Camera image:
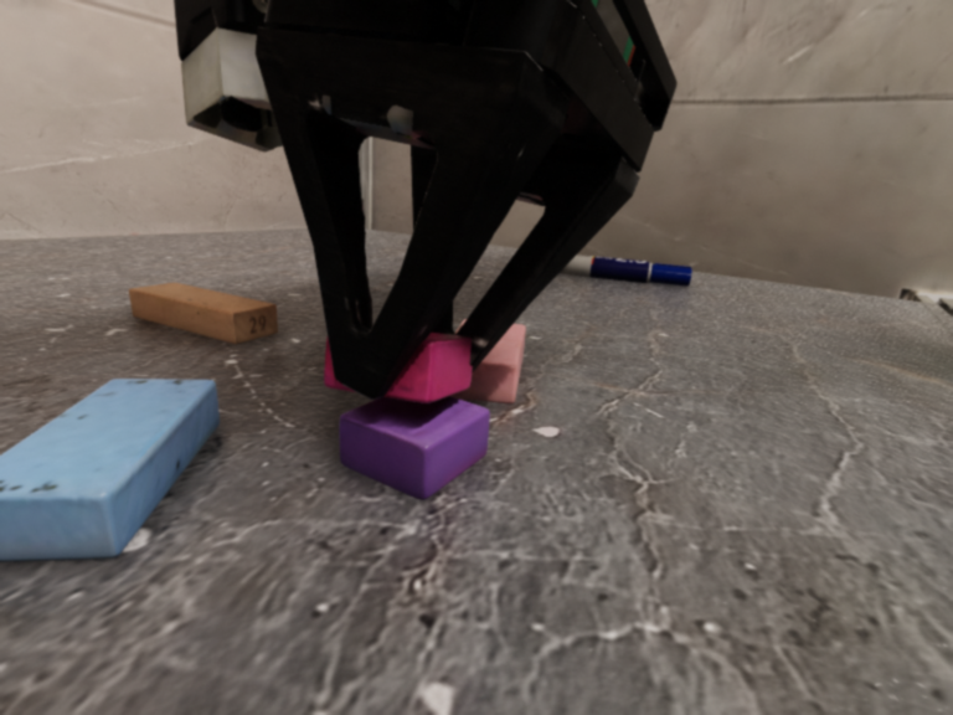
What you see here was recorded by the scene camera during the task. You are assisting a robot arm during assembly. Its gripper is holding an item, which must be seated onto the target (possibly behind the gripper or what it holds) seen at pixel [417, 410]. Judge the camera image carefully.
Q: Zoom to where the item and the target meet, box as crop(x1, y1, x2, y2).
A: crop(210, 280, 500, 570)
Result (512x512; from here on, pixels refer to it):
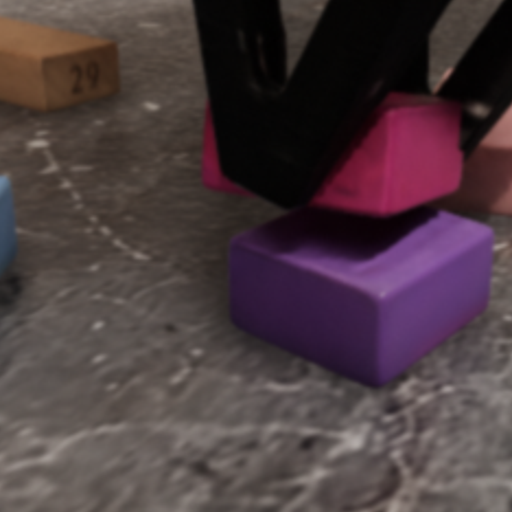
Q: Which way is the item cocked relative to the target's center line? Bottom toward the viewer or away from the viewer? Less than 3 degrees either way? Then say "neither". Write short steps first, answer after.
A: If it were straight, the item would be seen about 68° from end-on
It's seen about 80° from end-on
Its top leans 80 - 68 = 12° away from the viewer, so its bottom points toward the viewer
=> Toward
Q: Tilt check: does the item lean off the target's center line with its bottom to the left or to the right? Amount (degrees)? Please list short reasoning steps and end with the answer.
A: Bottom at [337, 191]
10 mm back along its center line: [342, 127]
If it were straight, that would be at [339, 130]
The difference has a component of 3.1 px to the right
At about 6.55 px/mm, that's 3.1 / 6.55 = 0.5 mm
Its top leans asin(0.5 / 10) = 3° that way, so its bottom points to the left
=> 3 degrees left
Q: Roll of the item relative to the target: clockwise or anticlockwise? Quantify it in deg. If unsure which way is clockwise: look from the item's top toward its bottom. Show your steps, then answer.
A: Across its bottom, its midline runs from [253, 178] to [427, 204]
Matched to the target, that would run from [266, 176] to [417, 207]
So it's rolled about 12° anticlockwise
=> 12 degrees anticlockwise
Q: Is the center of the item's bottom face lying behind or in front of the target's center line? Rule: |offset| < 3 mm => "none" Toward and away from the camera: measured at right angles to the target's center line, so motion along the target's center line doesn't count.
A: Behind
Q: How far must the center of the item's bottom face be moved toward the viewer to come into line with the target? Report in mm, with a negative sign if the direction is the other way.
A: 4.1
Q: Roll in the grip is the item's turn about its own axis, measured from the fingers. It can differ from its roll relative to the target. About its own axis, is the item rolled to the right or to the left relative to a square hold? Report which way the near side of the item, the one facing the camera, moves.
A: Right
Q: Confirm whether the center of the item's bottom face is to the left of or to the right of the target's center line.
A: Left
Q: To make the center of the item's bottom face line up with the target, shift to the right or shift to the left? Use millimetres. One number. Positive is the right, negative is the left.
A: 4.5
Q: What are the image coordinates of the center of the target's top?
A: [366, 230]
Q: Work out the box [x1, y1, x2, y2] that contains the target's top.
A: [224, 180, 498, 296]
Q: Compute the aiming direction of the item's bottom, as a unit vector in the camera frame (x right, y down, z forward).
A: [-0.09, 0.99, 0.11]
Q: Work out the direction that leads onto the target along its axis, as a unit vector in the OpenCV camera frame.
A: [-0.07, 0.95, 0.31]
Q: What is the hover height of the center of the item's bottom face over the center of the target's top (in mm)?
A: 4.8
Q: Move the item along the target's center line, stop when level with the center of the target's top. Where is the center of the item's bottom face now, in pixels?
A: [337, 219]
